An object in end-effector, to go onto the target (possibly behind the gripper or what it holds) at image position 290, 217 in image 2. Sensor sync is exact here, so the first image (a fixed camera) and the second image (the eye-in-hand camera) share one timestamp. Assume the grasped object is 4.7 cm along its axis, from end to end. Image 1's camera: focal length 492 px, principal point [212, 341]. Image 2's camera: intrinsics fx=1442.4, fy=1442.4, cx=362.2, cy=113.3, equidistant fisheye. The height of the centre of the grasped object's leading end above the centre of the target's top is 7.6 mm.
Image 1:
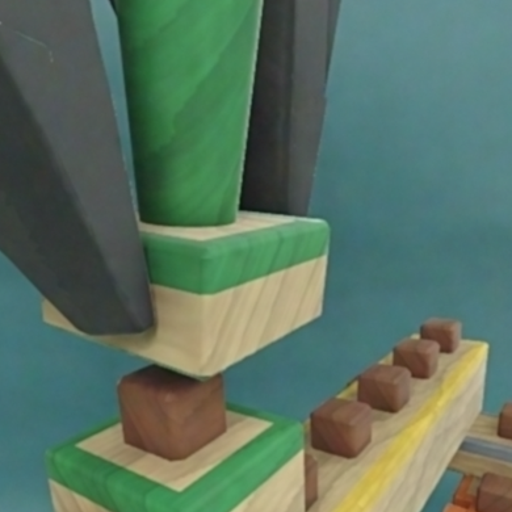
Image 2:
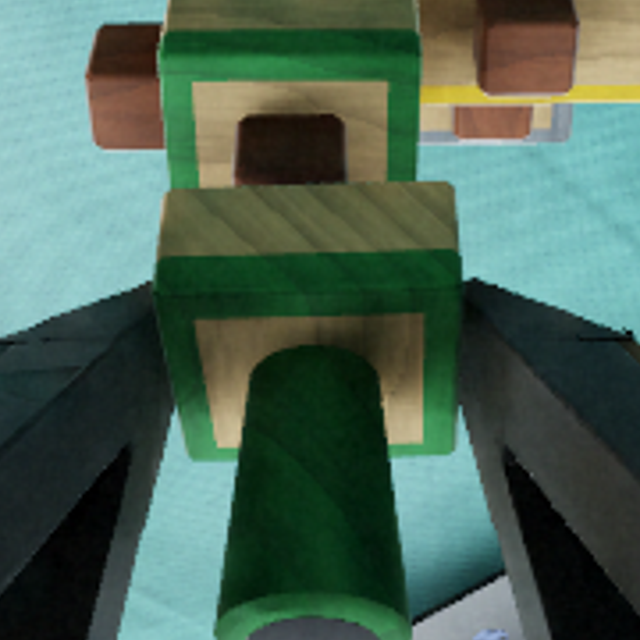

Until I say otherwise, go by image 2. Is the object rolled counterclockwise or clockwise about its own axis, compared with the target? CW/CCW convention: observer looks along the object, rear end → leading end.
counterclockwise
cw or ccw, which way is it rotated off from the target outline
ccw
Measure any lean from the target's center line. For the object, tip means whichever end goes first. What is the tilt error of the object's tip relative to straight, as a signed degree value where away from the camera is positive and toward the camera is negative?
-7°
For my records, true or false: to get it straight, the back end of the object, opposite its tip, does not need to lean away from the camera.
True
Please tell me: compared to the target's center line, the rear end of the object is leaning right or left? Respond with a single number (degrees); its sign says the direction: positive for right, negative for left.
0
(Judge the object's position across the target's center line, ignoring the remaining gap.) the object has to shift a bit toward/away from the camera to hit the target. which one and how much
toward, 2.0 mm
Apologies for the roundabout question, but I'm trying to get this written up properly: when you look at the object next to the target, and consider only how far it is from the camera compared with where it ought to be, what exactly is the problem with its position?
It's too far from the camera
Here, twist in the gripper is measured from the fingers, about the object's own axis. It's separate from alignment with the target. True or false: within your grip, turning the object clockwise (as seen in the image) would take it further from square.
False
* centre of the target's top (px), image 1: [169, 371]
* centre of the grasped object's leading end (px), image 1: [187, 322]
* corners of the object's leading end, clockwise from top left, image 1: [40, 326], [176, 285], [323, 319], [205, 386]
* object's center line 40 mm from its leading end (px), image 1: [188, 26]
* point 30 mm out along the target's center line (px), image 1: [149, 174]
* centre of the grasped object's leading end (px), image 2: [315, 273]
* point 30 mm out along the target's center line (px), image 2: [284, 406]
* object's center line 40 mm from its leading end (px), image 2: [313, 582]
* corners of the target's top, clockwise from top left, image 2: [233, 175], [343, 174], [344, 256], [238, 257]
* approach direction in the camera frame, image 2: [-0.02, -0.59, 0.81]
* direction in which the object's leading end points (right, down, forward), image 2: [-0.02, -0.68, 0.73]
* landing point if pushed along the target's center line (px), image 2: [315, 230]
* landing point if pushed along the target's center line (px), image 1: [191, 368]
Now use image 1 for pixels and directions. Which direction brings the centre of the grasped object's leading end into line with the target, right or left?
left
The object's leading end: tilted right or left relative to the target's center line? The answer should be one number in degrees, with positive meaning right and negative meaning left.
-5
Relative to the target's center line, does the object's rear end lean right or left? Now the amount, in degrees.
right, 5°
